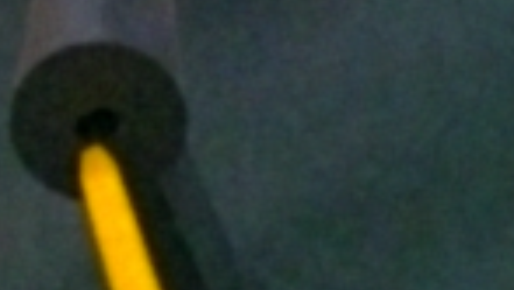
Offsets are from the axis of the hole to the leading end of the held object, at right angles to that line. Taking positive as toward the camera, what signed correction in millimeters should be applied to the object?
+4 mm
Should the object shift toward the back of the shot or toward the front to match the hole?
Toward the front
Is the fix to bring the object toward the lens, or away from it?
Toward the lens, 4 mm.
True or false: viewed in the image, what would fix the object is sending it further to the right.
True
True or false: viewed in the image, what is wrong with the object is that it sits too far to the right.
False
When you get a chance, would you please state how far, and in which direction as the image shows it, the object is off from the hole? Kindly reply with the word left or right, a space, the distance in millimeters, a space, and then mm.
left 1 mm
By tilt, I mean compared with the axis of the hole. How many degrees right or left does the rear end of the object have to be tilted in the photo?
10° left.
